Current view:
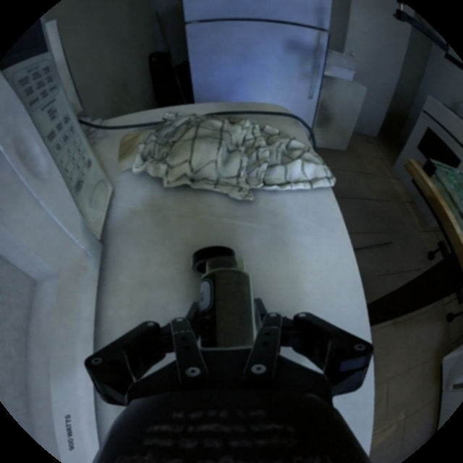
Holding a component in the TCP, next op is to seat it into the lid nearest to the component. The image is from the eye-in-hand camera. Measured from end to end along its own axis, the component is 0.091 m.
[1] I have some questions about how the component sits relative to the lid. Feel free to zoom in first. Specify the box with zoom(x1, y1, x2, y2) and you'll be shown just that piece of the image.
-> zoom(160, 210, 330, 380)
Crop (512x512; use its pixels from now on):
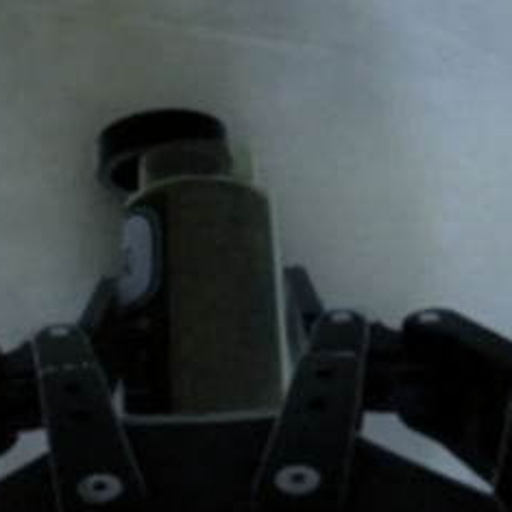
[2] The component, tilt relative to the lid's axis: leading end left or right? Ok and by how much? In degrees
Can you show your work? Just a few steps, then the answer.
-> Leading end at (198, 163)
50 mm back along its center line: (203, 329)
If it were straight, that would be at (221, 327)
The difference has a component of 17.9 px left
At about 3.7 px/mm, that's 17.9 / 3.7 = 4.8 mm
Its back end leans asin(4.8 / 50) = 6° that way, so its leading end points right
Answer: right, 6 degrees
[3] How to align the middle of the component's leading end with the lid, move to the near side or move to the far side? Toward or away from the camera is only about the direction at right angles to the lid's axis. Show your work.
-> Leading end at (198, 163), lid at (165, 173)
Gap along the axis ≈ 2.4 mm
Pushed straight in, it lands at (197, 155)
Its miss has a component of 14.1 px to the near side
Scale that way ≈ 1.29 px/mm
Offset = 14.1 / 1.29 = 10.9 mm
Answer: far side
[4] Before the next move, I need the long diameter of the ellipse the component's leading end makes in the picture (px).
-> 114 px
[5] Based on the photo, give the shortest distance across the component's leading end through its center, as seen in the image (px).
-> 46 px
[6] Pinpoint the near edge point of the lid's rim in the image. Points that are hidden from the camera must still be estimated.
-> (161, 150)
